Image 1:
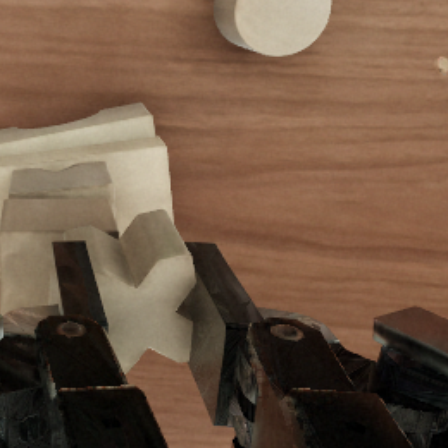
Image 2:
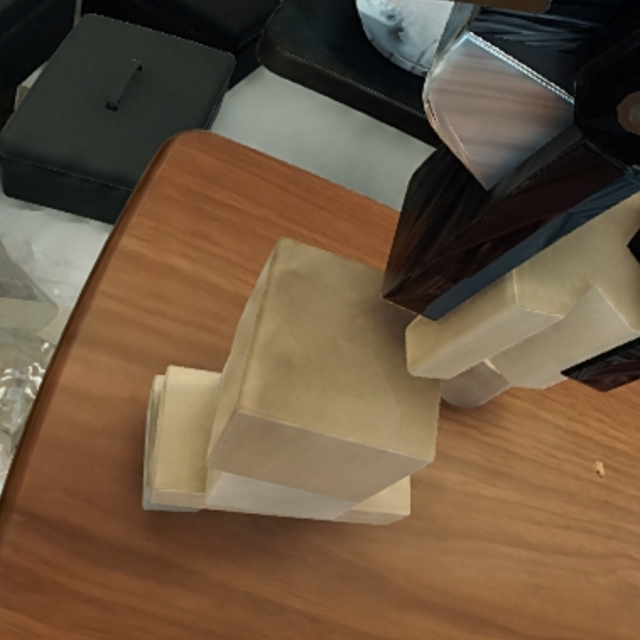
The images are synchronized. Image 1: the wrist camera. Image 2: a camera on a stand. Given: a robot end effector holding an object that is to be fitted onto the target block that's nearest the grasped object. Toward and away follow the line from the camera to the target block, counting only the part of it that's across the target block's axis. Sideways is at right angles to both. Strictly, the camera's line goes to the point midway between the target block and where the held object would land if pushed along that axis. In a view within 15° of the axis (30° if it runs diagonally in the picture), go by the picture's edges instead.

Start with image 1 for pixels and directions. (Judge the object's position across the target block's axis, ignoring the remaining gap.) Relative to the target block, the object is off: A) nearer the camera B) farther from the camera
A

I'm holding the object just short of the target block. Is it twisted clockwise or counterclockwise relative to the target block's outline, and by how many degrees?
Counterclockwise, 13 degrees.

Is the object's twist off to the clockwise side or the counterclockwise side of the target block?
counterclockwise

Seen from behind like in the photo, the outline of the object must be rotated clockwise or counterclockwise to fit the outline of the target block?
clockwise

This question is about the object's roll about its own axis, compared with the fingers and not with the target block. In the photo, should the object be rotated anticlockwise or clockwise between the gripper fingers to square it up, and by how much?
It should be rotated 15° clockwise between the fingers.

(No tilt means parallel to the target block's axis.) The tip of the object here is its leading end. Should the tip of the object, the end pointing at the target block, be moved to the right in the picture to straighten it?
Yes

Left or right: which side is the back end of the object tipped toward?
Right

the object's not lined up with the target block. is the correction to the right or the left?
to the left

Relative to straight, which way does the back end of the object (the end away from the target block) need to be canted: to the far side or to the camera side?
Camera side
